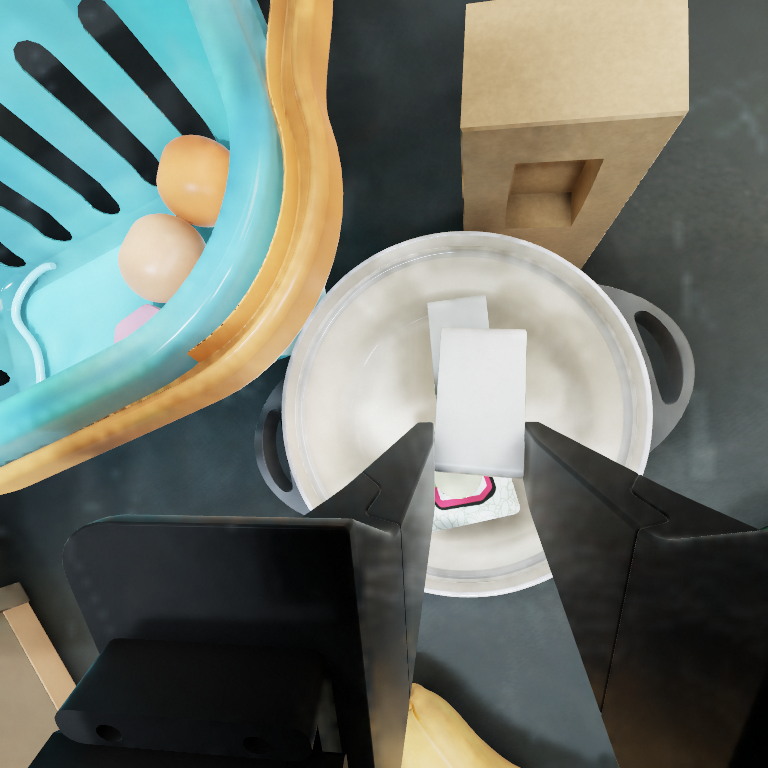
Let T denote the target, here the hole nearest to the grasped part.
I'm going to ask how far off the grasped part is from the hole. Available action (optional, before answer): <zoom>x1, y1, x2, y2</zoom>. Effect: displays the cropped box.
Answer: <zoom>270, 60, 720, 510</zoom>
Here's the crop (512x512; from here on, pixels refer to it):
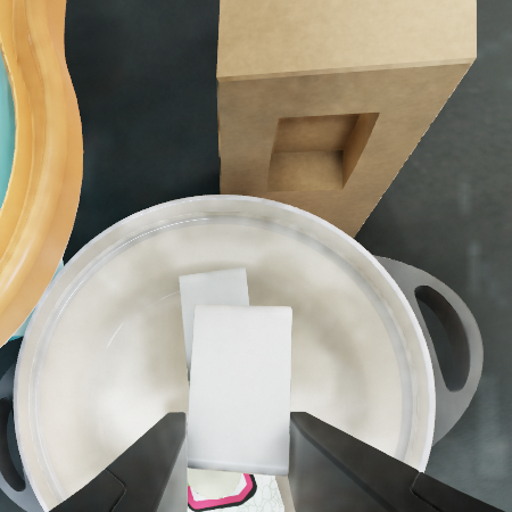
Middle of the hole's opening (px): (314, 158)
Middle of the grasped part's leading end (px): (238, 326)
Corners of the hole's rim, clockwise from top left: (276, 118), (382, 111), (344, 189), (265, 192)
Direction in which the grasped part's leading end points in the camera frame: [0.08, -0.98, 0.19]
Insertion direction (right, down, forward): [0.06, -0.99, 0.10]
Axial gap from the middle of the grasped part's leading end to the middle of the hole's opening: 47.1 mm
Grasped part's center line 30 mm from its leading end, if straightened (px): (233, 444)
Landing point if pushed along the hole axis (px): (245, 152)

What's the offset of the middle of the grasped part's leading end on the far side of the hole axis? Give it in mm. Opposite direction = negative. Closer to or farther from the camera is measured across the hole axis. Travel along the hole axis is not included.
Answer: -6.2

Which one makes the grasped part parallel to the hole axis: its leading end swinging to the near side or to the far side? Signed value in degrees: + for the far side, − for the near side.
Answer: -6

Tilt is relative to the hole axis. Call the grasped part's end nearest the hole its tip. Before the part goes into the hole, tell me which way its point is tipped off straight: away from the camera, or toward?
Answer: Away

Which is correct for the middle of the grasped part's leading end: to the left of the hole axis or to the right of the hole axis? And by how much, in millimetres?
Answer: Left, 17.8 mm

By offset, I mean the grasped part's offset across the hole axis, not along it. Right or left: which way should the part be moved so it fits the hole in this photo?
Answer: right

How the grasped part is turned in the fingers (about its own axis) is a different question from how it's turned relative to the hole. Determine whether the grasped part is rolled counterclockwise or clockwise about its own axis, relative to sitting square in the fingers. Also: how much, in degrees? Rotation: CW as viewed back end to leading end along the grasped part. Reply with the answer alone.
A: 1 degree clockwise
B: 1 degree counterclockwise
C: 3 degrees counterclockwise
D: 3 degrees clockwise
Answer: C

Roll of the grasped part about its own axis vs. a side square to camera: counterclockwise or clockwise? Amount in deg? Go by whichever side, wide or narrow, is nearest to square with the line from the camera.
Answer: Clockwise, 2 degrees

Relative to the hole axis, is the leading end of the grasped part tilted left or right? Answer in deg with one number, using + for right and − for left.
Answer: 0
